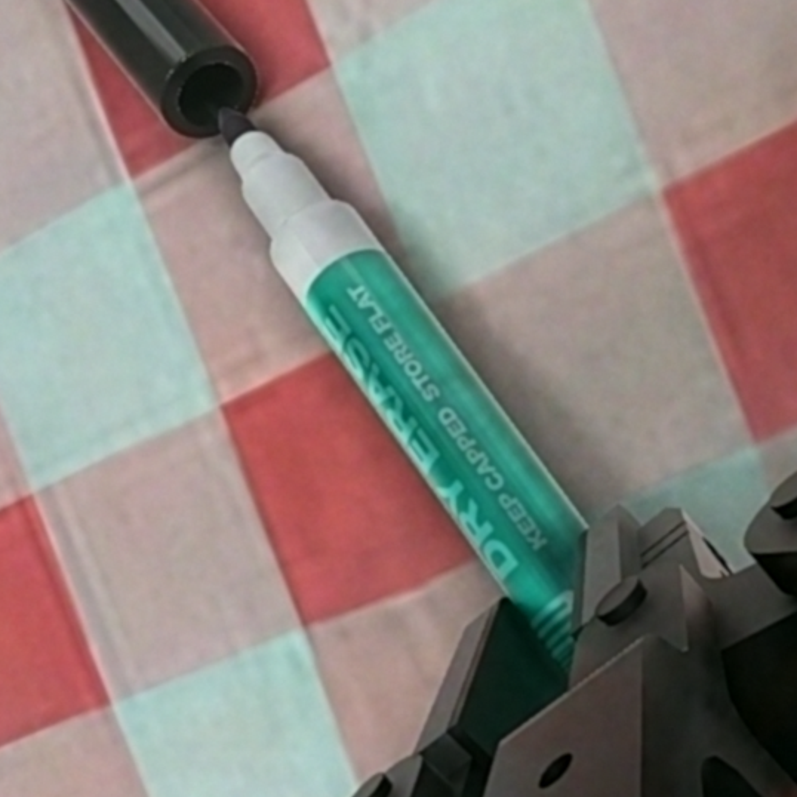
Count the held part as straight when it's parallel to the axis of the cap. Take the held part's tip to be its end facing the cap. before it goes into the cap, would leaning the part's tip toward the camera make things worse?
no
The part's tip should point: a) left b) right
a
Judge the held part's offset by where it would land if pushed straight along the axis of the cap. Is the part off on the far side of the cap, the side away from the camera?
Yes
